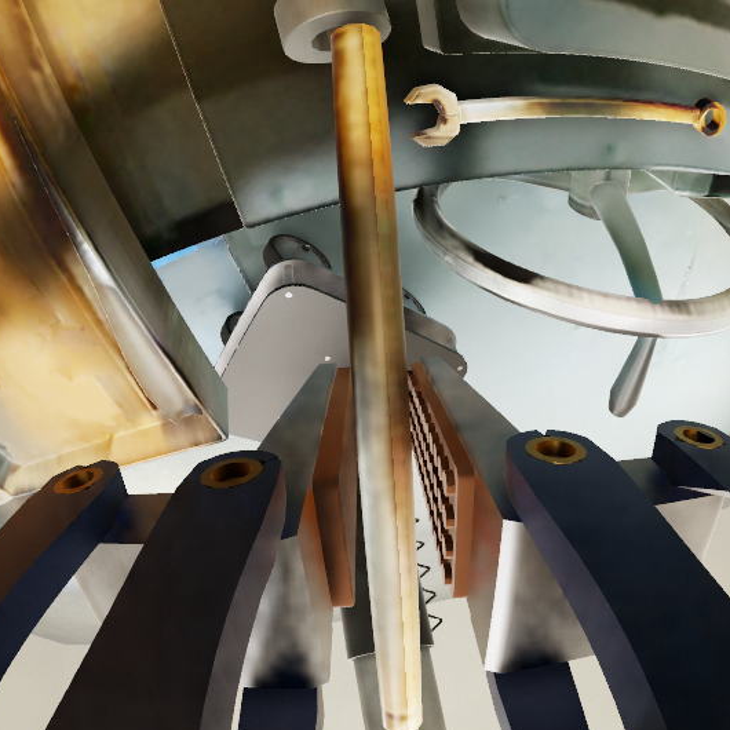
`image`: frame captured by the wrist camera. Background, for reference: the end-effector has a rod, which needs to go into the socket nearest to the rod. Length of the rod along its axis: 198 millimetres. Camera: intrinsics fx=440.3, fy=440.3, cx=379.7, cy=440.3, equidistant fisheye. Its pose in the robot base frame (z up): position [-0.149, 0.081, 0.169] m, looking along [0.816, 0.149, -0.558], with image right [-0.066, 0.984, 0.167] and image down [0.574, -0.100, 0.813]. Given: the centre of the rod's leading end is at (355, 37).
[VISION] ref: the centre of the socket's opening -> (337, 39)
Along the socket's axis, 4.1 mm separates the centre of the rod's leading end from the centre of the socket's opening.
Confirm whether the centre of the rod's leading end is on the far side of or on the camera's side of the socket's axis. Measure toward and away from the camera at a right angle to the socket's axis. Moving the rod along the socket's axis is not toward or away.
Camera's side
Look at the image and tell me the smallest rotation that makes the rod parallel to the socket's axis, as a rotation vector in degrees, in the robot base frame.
[-8, 8, 8]
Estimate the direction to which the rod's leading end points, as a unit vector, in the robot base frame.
[-0.73, 0.00, -0.68]
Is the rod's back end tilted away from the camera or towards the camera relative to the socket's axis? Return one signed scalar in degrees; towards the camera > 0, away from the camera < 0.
+11
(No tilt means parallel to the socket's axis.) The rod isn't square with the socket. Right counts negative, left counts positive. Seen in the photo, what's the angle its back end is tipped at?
9°
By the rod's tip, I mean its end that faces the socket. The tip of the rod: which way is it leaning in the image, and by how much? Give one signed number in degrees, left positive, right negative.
-9°
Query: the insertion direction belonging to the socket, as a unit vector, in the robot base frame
[-0.81, -0.19, -0.56]
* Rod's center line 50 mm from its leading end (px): (367, 201)
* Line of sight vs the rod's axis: 50°
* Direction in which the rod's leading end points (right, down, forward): [-0.07, -0.97, -0.22]
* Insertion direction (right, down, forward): [-0.23, -0.90, -0.37]
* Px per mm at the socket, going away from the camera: 1.6
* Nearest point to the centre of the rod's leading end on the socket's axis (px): (341, 50)
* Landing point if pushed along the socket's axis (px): (351, 26)
